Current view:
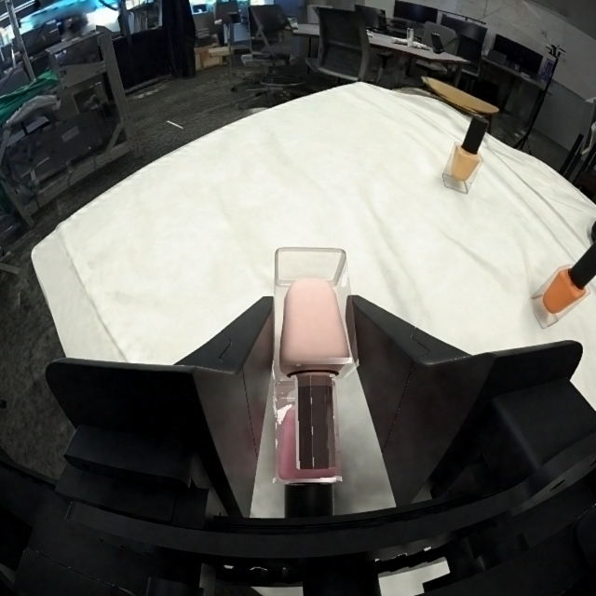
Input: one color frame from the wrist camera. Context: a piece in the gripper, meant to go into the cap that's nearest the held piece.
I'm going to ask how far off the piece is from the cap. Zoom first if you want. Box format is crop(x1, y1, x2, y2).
crop(250, 330, 420, 500)
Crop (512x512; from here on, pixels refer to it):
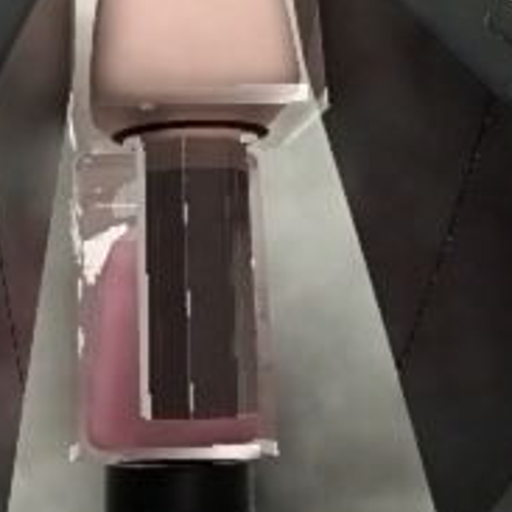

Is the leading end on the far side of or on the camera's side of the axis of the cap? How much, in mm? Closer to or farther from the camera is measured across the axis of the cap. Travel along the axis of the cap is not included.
Unclear from this view: probably between 24 mm to the camera's side and 5 mm to the far side. A closer look or another angle would help.

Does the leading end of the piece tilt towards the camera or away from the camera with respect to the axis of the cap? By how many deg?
Away, 7.1 degrees

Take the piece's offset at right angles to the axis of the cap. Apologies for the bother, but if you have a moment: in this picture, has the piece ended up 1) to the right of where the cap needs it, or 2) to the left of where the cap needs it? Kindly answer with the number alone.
1

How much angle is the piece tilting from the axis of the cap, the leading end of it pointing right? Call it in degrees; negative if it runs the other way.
0.4

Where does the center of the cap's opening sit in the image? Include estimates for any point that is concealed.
[177, 461]

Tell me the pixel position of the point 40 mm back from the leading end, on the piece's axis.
[188, 70]

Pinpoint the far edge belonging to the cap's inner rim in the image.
[178, 459]

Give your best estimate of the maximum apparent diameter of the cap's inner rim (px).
125 px

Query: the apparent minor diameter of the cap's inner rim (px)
6 px

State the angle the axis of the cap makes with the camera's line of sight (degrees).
87.2 degrees

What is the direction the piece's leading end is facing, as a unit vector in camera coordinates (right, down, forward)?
[0.02, 0.90, -0.44]

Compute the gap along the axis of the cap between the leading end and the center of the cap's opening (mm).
6 mm

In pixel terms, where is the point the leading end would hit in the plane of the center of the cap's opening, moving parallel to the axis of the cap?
[200, 463]

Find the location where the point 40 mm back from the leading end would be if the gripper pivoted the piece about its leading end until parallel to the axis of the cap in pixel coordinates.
[190, 83]

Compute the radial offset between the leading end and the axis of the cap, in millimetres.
6 mm
